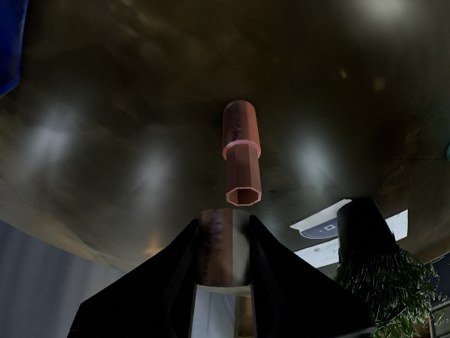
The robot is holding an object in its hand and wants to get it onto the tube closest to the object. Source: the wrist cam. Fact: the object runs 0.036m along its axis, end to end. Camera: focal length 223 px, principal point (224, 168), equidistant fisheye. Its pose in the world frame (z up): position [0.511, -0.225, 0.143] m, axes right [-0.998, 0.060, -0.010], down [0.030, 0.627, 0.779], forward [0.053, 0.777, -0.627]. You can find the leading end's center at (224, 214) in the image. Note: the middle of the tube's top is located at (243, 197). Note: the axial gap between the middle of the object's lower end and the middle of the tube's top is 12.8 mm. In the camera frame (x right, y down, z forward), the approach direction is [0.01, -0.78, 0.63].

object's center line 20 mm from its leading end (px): (223, 253)
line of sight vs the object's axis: 77 degrees
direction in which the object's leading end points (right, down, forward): [0.01, -0.91, 0.41]
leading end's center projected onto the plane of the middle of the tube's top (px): (224, 193)
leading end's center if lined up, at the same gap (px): (244, 217)
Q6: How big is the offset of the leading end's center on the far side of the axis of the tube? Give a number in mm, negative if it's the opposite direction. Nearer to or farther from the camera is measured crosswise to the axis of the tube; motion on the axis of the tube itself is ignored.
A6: -4.2
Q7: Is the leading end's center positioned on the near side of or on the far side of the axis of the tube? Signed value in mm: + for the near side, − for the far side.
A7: 4.2
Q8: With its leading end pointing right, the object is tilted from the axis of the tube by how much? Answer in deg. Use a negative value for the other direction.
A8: 1
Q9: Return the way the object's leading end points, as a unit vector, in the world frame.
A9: [-0.02, -0.25, -0.97]
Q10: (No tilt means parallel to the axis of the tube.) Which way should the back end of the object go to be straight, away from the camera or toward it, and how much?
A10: Toward the camera, 14 degrees.
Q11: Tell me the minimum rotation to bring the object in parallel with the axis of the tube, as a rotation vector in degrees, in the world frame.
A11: [14, -1, 0]
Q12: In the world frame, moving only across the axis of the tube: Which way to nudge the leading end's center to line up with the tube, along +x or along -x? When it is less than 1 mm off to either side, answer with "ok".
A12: -x
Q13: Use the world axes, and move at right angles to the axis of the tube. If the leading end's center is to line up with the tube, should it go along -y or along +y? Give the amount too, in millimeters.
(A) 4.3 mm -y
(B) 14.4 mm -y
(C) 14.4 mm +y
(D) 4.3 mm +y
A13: D
